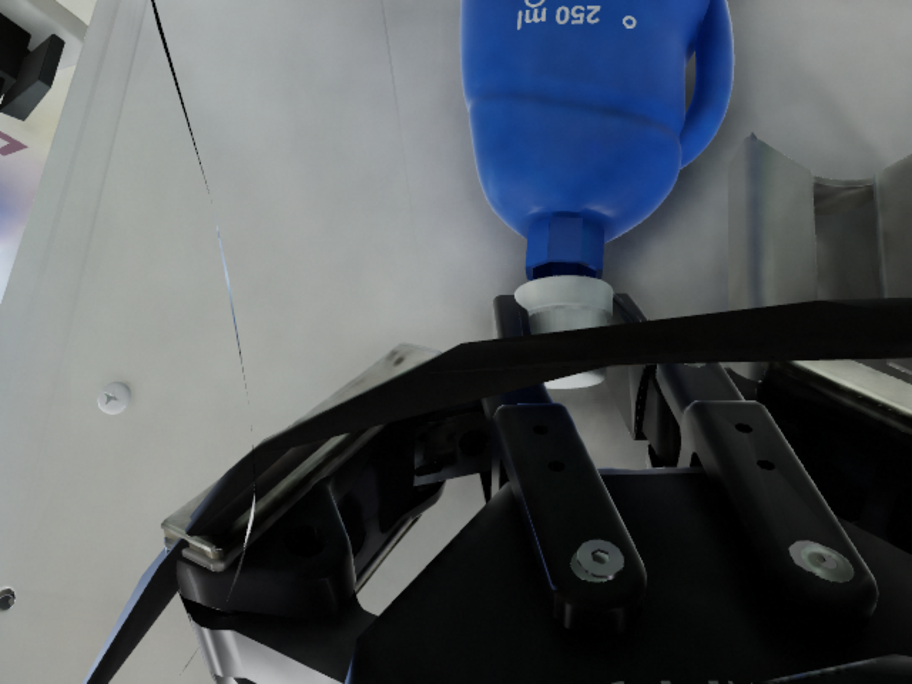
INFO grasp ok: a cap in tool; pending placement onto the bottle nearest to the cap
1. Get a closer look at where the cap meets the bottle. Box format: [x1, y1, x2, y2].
[430, 250, 640, 460]
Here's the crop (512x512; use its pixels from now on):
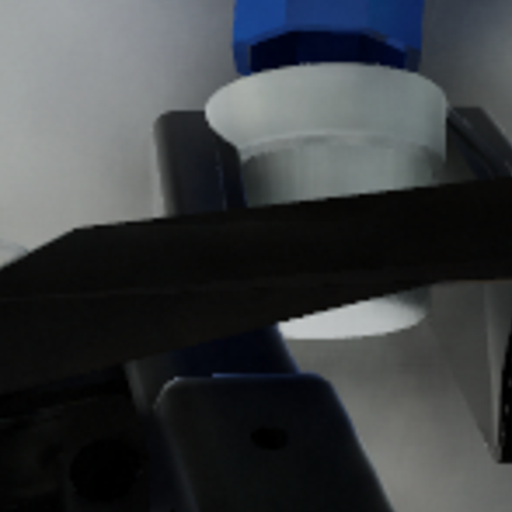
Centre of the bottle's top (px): (325, 61)
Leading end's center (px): (324, 103)
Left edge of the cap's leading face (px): (203, 110)
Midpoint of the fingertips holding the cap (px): (314, 182)
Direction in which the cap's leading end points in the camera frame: [-0.01, -0.96, 0.27]
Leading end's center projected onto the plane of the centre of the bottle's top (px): (325, 84)
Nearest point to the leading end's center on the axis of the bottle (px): (323, 81)
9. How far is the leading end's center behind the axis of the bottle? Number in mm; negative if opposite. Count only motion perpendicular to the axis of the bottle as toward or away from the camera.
6.5
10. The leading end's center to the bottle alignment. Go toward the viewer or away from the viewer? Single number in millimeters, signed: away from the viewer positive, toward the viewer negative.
-6.5
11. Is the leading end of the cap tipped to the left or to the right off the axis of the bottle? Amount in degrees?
6° left
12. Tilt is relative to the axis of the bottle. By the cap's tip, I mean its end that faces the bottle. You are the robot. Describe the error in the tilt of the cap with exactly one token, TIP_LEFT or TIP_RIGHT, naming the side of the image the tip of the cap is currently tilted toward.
TIP_LEFT
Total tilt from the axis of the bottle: 6°
